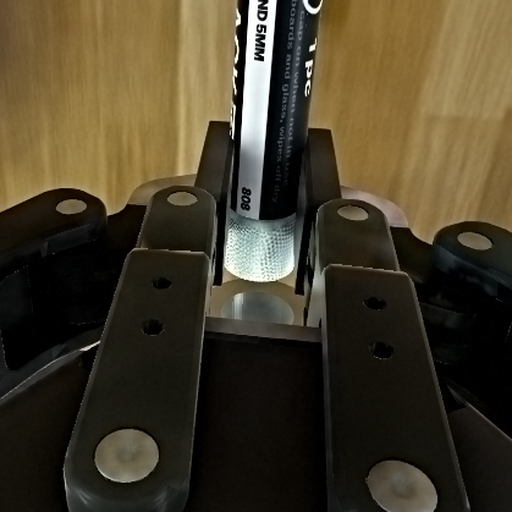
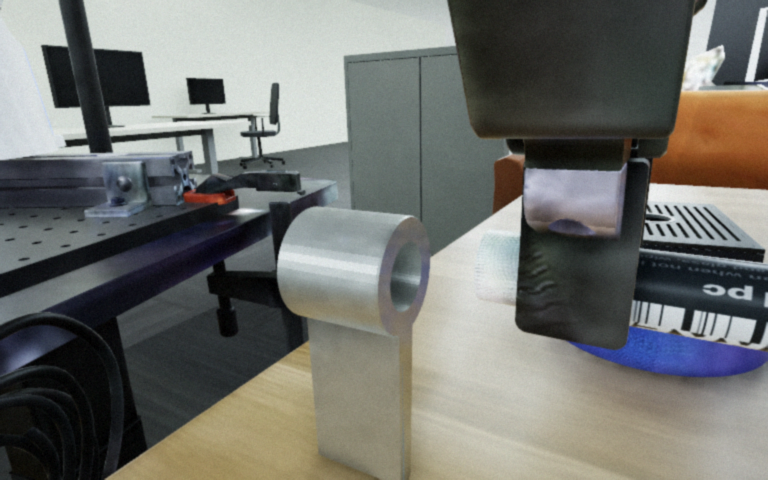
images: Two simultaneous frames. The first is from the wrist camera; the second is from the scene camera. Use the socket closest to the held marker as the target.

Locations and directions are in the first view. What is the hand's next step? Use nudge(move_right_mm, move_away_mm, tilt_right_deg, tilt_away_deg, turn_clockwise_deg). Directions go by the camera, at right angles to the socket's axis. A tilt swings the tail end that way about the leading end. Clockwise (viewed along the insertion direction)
nudge(0.7, 6.5, -1, 0, 0)
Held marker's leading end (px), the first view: (257, 261)
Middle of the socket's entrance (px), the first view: (257, 313)
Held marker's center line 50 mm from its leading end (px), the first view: (273, 66)
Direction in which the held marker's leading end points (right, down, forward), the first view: [-0.01, 0.88, 0.47]
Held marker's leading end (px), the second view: (485, 264)
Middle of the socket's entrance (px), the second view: (406, 276)
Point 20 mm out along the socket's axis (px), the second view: (476, 288)
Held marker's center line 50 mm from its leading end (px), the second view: (723, 300)
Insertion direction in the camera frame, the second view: [-0.88, -0.11, 0.46]
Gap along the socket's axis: 22 mm
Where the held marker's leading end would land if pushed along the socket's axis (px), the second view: (407, 253)
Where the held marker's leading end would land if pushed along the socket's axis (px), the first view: (253, 328)
